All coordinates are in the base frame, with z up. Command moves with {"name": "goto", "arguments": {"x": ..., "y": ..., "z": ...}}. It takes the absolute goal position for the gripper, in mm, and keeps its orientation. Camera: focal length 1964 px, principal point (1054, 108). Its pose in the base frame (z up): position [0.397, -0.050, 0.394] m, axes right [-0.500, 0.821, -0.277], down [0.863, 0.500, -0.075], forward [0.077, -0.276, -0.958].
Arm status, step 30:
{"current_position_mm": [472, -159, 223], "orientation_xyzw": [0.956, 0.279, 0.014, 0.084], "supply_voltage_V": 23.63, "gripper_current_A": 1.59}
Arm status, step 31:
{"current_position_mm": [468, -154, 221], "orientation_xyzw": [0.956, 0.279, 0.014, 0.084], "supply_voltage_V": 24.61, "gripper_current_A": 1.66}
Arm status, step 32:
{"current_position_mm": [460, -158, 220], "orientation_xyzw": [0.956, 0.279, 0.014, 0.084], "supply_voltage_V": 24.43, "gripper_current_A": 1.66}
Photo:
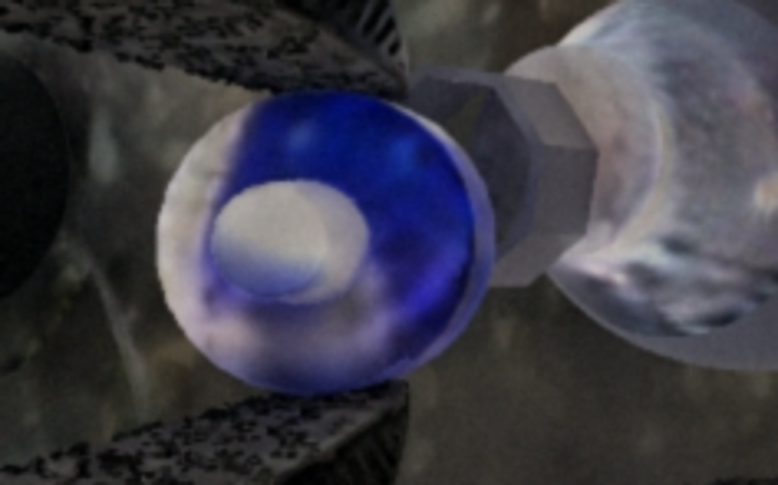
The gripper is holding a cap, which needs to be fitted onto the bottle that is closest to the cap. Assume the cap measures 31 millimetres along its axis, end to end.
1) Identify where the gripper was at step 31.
[468, -154, 221]

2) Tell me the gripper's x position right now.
460 mm

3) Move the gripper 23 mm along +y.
{"name": "goto", "arguments": {"x": 460, "y": -135, "z": 220}}

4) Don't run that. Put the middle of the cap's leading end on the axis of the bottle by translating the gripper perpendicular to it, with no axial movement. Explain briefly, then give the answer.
Now at [460, -158, 220]
Move by [-9, 1, 0]
x: 460 - 9 = 451
y: -158 + 1 = -157
z: 220 + 0 = 220
Answer: {"name": "goto", "arguments": {"x": 451, "y": -157, "z": 220}}
